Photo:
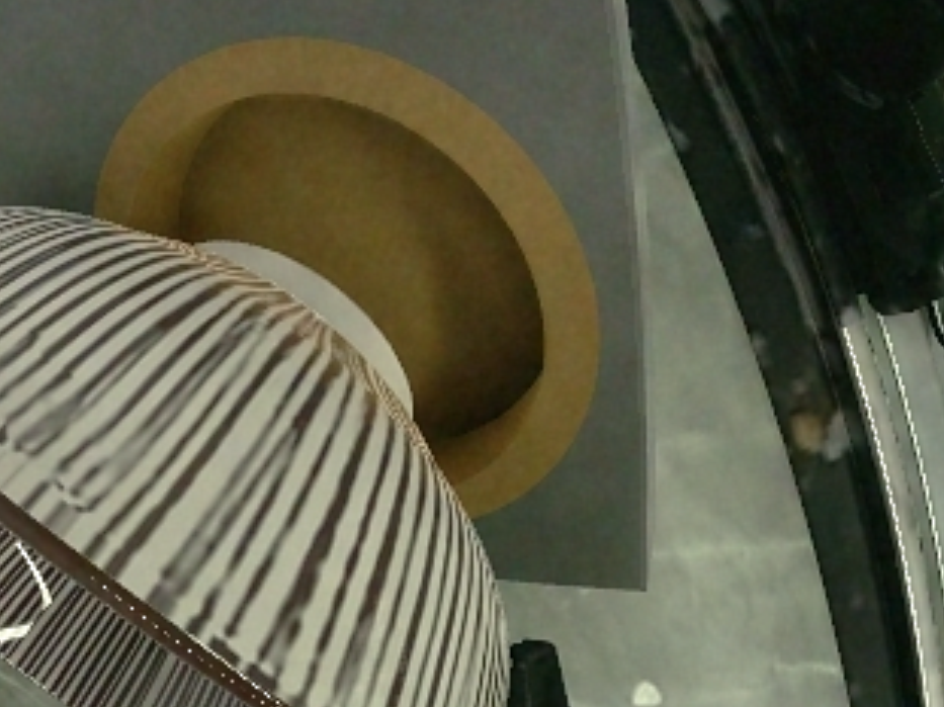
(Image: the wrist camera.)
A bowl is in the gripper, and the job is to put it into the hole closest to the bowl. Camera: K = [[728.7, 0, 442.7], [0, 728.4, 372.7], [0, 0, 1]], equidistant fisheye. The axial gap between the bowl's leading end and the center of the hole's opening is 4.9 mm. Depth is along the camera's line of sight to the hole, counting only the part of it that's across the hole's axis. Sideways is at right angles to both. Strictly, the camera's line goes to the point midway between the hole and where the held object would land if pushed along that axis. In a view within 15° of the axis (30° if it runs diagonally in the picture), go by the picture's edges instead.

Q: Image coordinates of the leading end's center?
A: (277, 365)

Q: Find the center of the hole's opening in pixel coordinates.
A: (312, 323)

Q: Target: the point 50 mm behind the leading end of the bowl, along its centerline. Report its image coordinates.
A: (96, 612)

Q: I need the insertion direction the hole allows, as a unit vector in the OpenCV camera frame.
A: [0.29, -0.55, 0.78]

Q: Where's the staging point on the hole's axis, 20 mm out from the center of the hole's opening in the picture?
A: (252, 393)

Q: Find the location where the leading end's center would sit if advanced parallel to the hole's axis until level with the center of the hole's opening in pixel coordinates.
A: (290, 349)

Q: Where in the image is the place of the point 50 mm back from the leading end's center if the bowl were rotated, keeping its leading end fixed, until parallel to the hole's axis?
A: (96, 589)

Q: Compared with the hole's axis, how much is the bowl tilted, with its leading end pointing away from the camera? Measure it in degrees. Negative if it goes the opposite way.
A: -10

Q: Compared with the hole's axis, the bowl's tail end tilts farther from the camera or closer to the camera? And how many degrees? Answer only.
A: farther, 10°

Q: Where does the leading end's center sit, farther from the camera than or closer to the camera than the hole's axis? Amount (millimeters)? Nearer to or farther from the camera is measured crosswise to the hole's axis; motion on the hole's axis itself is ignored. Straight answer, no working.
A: farther, 7.6 mm

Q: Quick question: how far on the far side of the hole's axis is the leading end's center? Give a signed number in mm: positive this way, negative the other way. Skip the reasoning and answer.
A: +7.6
